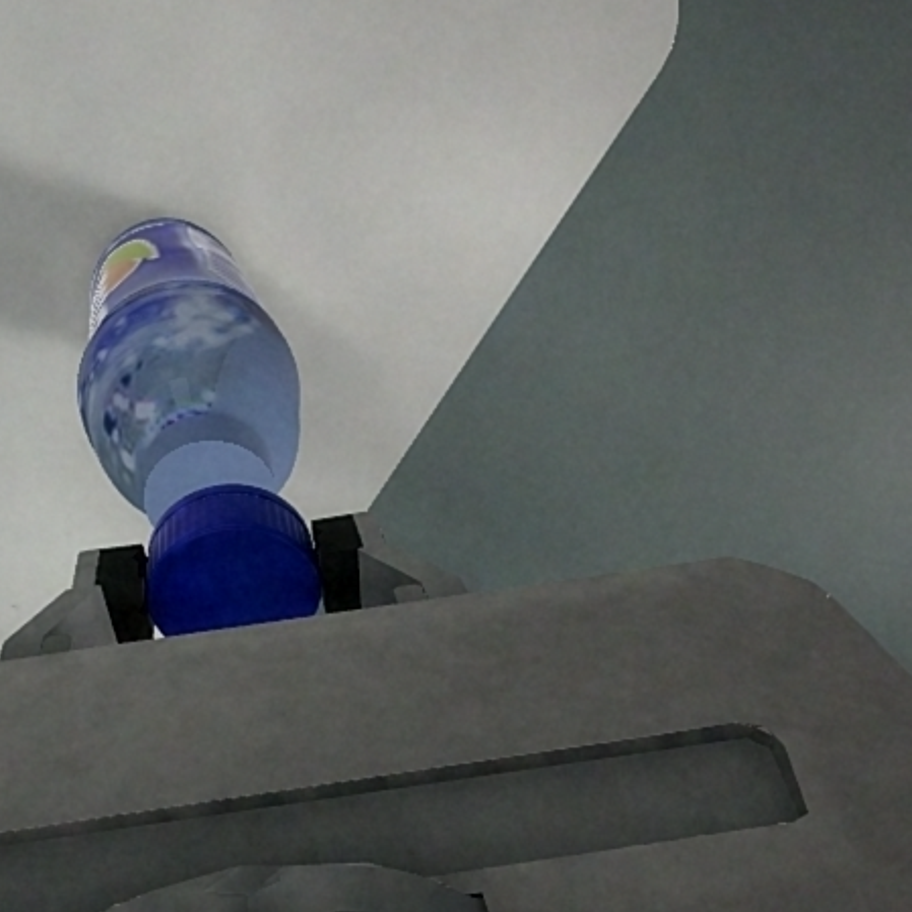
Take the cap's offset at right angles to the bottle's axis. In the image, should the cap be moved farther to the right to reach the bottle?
No

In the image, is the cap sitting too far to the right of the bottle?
Yes

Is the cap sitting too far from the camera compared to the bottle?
Yes

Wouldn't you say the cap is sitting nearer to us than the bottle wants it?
No

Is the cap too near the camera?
No

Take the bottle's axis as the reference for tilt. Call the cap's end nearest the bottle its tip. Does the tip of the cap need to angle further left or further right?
Further left

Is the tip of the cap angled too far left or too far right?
Too far right

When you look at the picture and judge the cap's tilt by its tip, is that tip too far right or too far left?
The tip is too far right.
